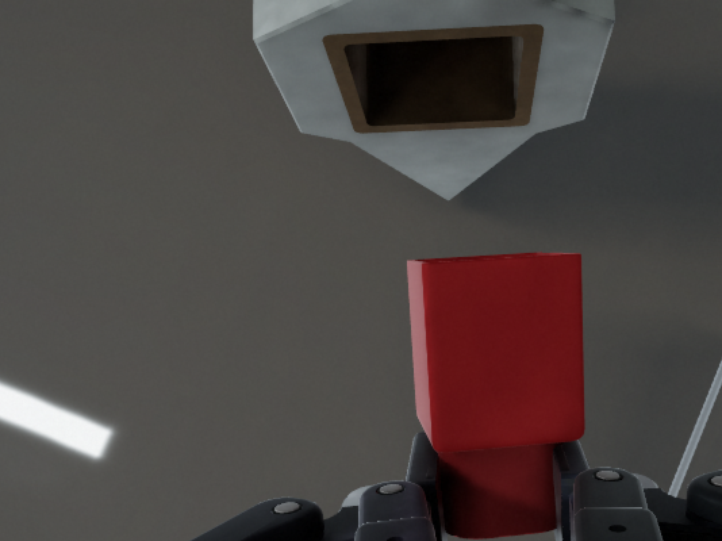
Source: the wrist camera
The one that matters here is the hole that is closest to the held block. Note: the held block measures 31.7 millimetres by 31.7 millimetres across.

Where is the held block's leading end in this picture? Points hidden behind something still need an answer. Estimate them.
(487, 256)
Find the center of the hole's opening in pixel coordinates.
(437, 86)
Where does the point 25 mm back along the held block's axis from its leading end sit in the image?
(492, 372)
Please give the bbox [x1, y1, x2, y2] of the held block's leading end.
[406, 251, 583, 262]
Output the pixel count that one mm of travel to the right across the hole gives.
4.6
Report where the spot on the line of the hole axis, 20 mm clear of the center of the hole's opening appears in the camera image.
(439, 173)
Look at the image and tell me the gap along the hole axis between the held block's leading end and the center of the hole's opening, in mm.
39.1
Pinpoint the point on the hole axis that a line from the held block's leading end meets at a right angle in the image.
(441, 259)
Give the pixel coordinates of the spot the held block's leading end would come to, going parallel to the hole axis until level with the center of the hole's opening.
(481, 82)
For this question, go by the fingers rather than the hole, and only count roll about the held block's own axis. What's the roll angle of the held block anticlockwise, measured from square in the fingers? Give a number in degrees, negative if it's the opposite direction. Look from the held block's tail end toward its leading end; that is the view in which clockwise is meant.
-10
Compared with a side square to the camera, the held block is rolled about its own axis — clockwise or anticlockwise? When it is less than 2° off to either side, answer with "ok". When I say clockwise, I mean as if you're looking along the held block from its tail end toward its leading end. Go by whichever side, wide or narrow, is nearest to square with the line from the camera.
Clockwise
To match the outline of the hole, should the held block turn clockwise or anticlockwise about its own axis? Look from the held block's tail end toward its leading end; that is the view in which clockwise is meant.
Anticlockwise
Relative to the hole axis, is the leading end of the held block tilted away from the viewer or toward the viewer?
Toward
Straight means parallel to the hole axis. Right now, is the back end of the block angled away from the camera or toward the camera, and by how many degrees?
Away from the camera, 17 degrees
